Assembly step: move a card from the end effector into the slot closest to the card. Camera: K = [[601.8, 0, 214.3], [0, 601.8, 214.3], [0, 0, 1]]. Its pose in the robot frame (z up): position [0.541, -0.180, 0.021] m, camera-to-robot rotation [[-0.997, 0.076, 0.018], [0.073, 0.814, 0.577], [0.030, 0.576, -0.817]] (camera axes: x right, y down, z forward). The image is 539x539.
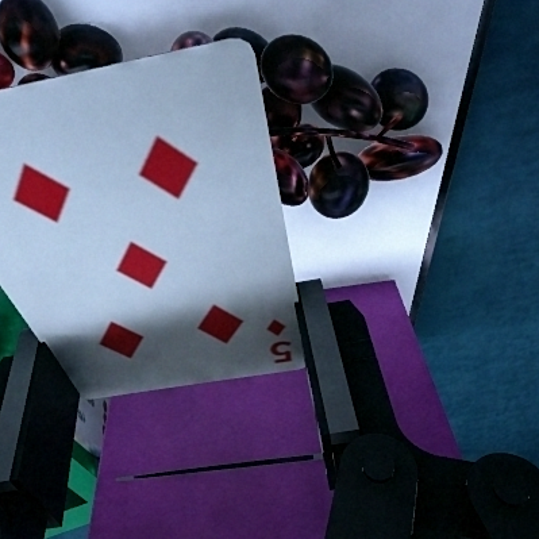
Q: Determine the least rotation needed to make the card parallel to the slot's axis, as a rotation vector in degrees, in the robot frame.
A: [8, 1, -2]
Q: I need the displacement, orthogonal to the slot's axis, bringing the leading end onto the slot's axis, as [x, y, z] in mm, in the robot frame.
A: [1.8, 0.2, -13.8]
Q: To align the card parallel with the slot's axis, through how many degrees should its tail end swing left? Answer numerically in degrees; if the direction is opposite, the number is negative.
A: -4
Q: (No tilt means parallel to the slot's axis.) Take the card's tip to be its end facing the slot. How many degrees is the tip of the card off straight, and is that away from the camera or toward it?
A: 7°, away from the camera
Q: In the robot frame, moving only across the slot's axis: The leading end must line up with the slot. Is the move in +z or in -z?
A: -z
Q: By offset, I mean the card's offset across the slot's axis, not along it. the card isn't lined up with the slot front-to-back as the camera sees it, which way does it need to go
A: back, away from the camera
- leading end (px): [193, 383]
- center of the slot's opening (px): [222, 466]
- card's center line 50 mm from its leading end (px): [131, 242]
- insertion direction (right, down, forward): [0.17, 0.80, 0.57]
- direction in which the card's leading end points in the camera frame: [0.20, 0.71, 0.68]
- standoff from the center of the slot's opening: 5.74 cm
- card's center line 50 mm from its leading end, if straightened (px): [143, 216]
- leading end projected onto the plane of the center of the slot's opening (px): [230, 509]
